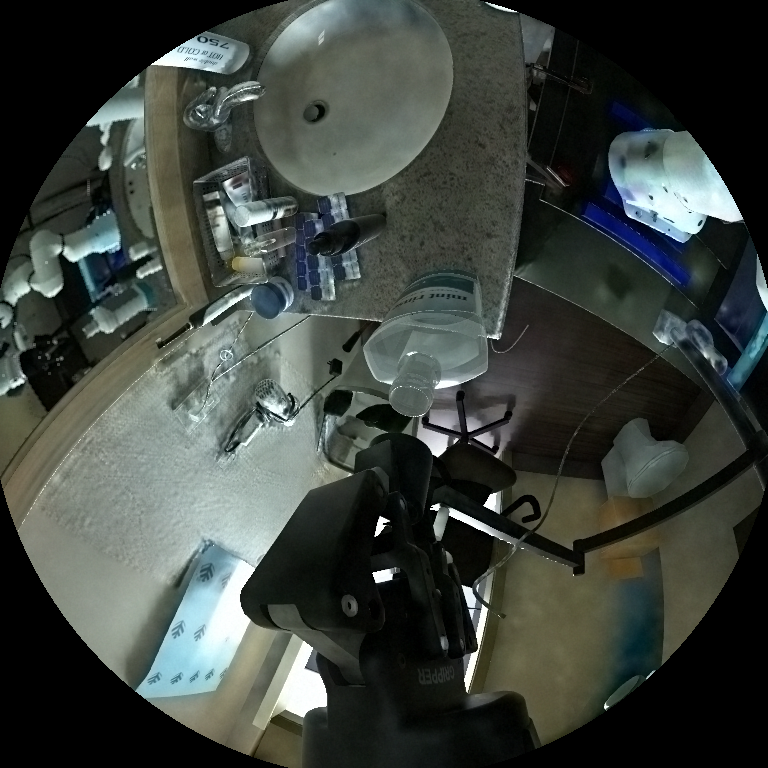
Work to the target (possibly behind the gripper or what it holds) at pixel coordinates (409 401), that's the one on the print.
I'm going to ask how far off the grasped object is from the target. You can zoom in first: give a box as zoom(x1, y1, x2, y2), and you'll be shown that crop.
zoom(320, 350, 490, 520)
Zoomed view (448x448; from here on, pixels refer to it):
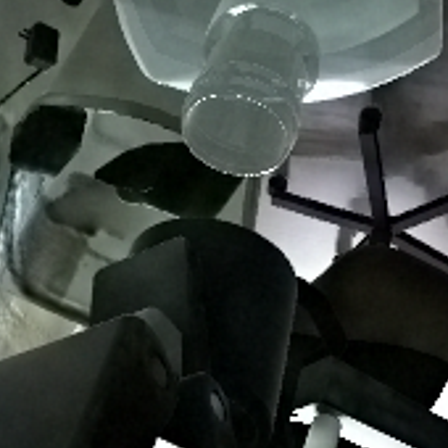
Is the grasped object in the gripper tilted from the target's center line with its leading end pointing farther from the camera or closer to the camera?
farther
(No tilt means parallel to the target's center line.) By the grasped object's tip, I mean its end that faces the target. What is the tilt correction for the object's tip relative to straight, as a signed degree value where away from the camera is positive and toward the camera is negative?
-5°
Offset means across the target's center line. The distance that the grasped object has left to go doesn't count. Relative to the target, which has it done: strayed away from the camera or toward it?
toward
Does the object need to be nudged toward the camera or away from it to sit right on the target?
Away from it
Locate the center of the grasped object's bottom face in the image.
(211, 277)
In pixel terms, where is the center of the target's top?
(235, 136)
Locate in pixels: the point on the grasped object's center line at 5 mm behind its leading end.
(207, 293)
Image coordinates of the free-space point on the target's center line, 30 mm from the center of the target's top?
(210, 209)
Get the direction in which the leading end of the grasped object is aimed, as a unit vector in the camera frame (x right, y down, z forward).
[0.23, -0.56, 0.79]
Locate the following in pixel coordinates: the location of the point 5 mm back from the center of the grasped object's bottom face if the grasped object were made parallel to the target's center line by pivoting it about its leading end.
(206, 293)
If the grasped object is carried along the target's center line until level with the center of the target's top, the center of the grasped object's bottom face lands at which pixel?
(260, 120)
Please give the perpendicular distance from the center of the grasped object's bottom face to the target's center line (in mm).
11.0 mm
